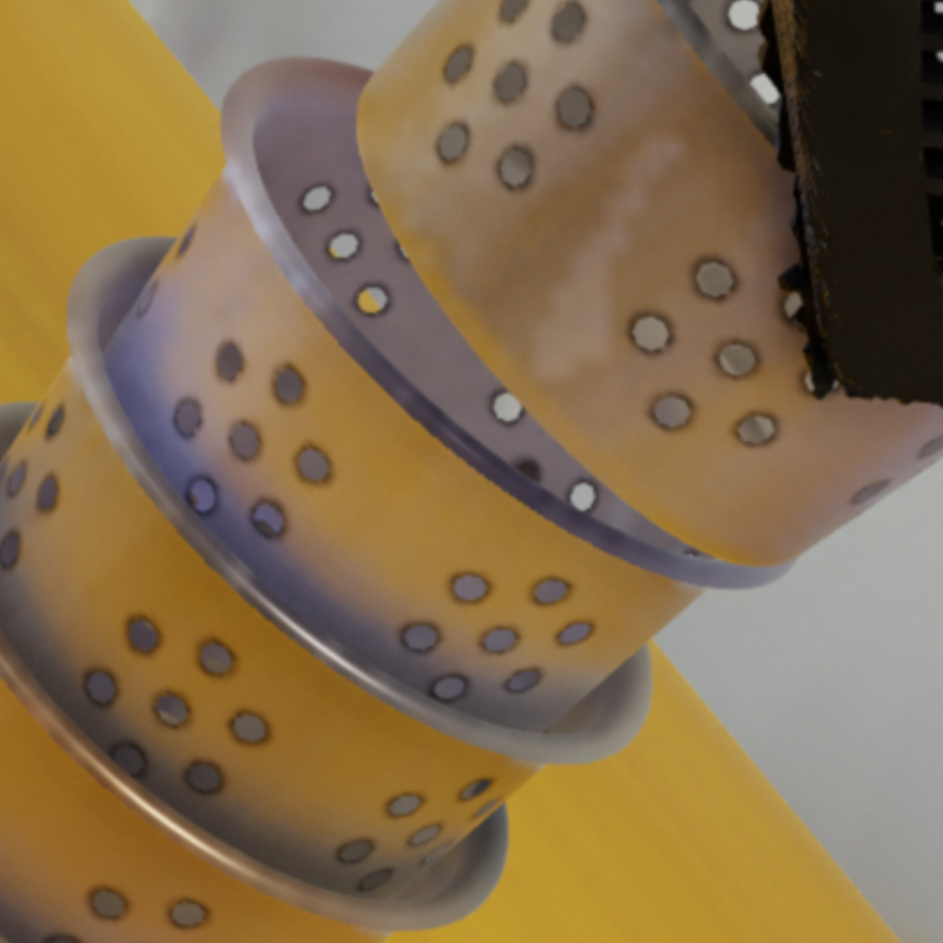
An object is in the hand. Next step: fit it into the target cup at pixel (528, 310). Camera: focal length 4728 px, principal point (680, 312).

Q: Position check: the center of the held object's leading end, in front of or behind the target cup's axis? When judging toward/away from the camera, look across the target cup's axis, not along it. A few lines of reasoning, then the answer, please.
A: Leading end at (571, 328), target cup at (528, 310)
Gap along the axis ≈ 13.6 mm
Pushed straight in, it lands at (482, 430)
Its miss has a component of 119.7 px toward the viewer
Scale that way ≈ 3.8 px/mm
Offset = 119.7 / 3.8 = 31.5 mm
So: in front
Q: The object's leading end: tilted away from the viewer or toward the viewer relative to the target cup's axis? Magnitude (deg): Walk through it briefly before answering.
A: If it were straight, the object would be seen about 69° from end-on
It's seen about 73° from end-on
Its upper end leans 73 - 69 = 4° away from the viewer, so its leading end points toward the viewer
So: 4° toward
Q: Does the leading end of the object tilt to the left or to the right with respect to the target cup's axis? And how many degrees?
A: 7° left
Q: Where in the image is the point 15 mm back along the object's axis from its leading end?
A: (687, 225)
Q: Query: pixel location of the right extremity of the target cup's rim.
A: (783, 533)
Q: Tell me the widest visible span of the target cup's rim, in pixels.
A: 674
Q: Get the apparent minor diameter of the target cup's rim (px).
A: 242
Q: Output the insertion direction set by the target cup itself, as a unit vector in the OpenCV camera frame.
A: [-0.62, 0.70, 0.34]
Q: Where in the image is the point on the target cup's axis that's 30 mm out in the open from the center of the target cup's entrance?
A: (714, 96)
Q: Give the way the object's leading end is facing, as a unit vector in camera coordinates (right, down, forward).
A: [-0.72, 0.64, 0.27]
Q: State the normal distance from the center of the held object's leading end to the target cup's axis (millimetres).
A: 31.8
